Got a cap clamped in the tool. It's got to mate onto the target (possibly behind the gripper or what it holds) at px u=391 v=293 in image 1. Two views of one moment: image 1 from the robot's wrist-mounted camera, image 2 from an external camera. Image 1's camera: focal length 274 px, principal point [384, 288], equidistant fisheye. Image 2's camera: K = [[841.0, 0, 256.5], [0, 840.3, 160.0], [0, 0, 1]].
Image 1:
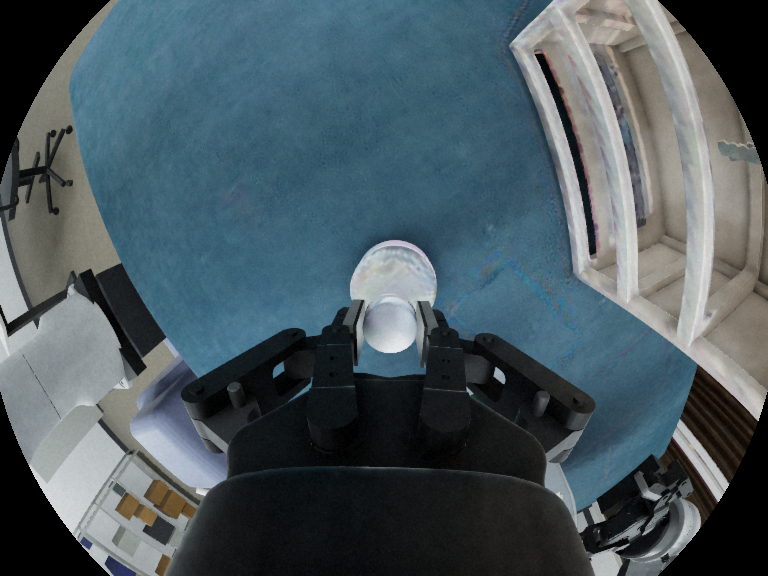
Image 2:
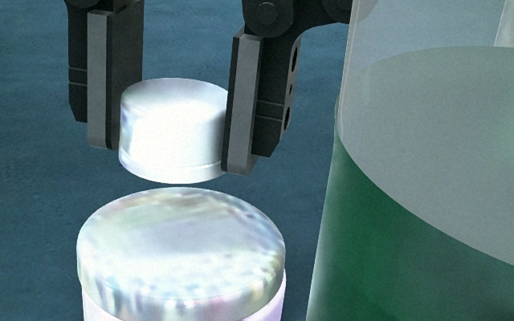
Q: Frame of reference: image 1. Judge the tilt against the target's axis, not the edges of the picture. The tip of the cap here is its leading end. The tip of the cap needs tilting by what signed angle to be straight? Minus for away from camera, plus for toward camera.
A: +5°
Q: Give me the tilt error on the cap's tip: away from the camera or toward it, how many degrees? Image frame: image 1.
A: Away from the camera, 5°
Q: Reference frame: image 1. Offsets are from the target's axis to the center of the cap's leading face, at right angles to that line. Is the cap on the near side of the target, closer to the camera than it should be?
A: No
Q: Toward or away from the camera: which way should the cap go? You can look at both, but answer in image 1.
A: Toward the camera
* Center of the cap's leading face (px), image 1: [390, 316]
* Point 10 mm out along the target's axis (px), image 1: [391, 299]
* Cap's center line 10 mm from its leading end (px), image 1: [390, 323]
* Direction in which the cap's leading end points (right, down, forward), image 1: [0.04, -0.28, 0.96]
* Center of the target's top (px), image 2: [178, 233]
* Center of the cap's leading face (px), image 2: [175, 161]
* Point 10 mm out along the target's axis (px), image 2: [179, 203]
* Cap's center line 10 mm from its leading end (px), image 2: [177, 127]
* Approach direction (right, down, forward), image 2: [-0.07, 0.88, 0.47]
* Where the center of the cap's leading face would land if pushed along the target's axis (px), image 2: [172, 240]
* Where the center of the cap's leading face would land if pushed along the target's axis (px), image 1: [391, 299]
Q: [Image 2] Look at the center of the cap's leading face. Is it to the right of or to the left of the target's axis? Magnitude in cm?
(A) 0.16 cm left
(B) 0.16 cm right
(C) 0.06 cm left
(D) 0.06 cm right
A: A
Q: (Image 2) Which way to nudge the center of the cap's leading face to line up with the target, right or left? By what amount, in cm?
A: 0.16 cm right
